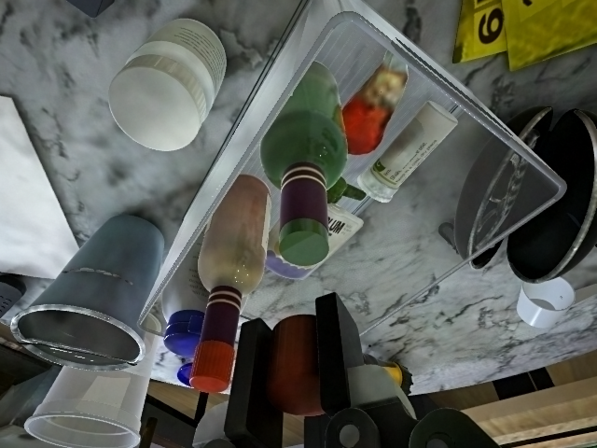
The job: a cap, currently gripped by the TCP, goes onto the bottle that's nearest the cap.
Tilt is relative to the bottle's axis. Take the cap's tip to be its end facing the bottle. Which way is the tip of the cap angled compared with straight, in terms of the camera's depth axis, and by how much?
Away from the camera, 8°
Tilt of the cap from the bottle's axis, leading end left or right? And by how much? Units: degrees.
1 degree right
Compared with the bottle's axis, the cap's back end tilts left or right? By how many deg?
1 degree left
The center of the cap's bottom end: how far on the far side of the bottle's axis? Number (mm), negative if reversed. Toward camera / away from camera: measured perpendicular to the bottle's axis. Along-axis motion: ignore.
+7.9
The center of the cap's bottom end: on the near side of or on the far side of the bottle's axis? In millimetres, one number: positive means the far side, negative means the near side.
+7.9
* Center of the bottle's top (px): [304, 249]
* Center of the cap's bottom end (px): [305, 337]
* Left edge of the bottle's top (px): [278, 249]
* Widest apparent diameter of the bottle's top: 50 px
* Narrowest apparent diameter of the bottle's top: 35 px
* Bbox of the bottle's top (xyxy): [278, 230, 329, 266]
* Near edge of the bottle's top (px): [303, 230]
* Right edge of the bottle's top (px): [329, 249]
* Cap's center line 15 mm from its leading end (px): [304, 376]
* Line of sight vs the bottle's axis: 46 degrees
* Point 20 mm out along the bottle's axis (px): [304, 288]
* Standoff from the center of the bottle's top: 34.9 mm
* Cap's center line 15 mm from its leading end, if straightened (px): [305, 379]
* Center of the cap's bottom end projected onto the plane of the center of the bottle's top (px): [304, 262]
